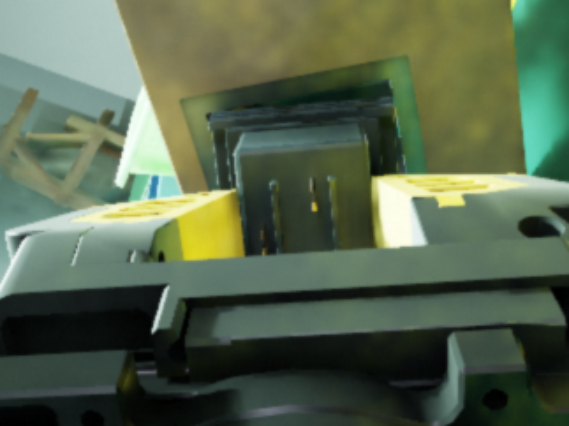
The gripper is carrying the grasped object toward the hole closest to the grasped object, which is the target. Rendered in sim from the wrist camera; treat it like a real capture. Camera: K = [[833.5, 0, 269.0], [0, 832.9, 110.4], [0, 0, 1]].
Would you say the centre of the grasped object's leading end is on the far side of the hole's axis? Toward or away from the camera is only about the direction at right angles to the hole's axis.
no
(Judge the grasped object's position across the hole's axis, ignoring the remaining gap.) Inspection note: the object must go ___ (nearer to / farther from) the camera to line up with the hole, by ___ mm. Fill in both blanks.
Farther from, 1.0 mm
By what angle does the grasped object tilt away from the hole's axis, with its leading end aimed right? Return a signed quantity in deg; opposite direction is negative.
1
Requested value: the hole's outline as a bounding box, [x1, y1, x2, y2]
[205, 78, 417, 260]
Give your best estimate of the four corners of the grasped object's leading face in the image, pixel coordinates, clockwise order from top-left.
[211, 111], [391, 96], [404, 275], [231, 287]
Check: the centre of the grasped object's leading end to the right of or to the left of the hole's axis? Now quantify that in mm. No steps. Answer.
1.9 mm left
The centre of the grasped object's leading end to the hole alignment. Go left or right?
right
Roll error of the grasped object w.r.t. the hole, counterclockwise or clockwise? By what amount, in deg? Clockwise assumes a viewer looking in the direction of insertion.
7 degrees clockwise
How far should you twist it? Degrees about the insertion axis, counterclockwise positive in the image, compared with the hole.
+7
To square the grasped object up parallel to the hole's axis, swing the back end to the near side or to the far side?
far side
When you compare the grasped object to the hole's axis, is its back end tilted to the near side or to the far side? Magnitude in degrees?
20 degrees to the near side
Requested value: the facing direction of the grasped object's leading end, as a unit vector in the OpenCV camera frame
[0.06, -0.19, 0.98]
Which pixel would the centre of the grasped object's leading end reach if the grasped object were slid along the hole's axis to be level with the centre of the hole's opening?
[308, 172]
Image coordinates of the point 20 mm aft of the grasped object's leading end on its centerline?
[308, 220]
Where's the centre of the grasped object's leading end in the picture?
[309, 194]
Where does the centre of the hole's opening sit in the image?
[315, 175]
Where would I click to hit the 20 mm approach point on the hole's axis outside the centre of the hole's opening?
[318, 224]
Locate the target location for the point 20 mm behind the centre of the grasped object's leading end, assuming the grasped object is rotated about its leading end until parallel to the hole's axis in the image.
[311, 247]
